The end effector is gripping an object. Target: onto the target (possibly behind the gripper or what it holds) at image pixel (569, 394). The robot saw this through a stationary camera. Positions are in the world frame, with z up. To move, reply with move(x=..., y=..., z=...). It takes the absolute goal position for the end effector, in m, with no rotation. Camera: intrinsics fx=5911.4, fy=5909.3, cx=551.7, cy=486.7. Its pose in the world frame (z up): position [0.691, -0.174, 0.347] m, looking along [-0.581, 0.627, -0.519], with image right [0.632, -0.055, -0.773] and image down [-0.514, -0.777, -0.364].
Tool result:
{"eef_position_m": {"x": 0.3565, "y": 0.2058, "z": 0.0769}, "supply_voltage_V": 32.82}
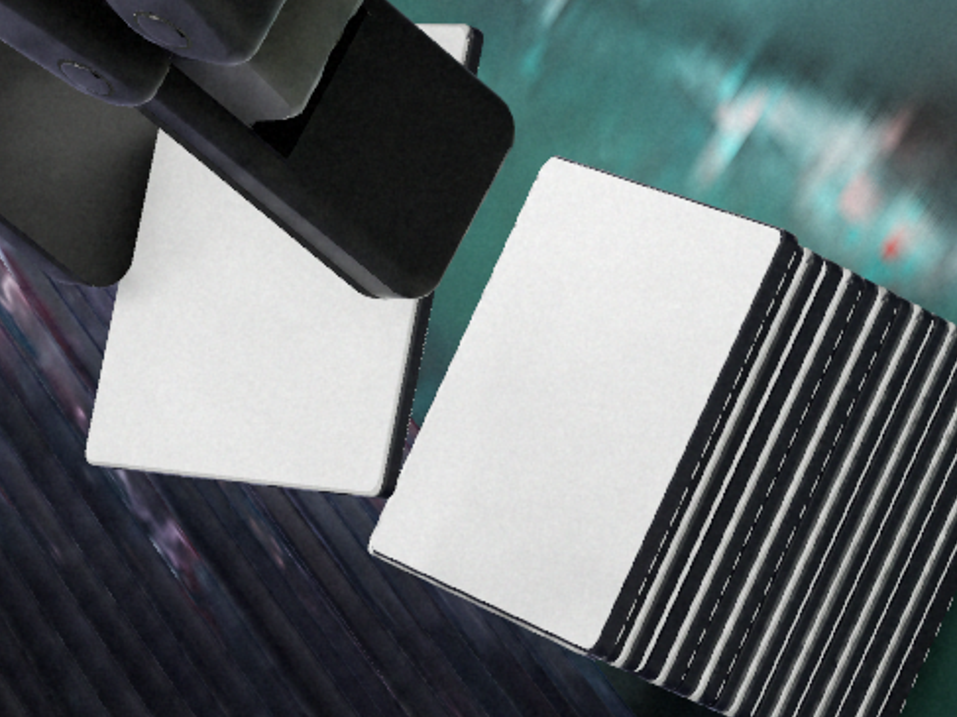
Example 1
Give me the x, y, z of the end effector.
{"x": 0.3565, "y": 0.2058, "z": 0.0769}
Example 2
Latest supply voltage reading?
32.82 V
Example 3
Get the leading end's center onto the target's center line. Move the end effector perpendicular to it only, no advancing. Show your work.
Now at {"x": 0.3565, "y": 0.2058, "z": 0.0769}
Move by {"x": -0.0004, "y": -0.0001, "z": 0.0000}
x: 0.3565 - 0.0004 = 0.3561
y: 0.2058 - 0.0001 = 0.2057
z: 0.0769 + 0.0000 = 0.0769
=> move(x=0.3561, y=0.2057, z=0.0769)
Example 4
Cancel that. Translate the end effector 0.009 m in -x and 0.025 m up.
move(x=0.3475, y=0.2058, z=0.1019)
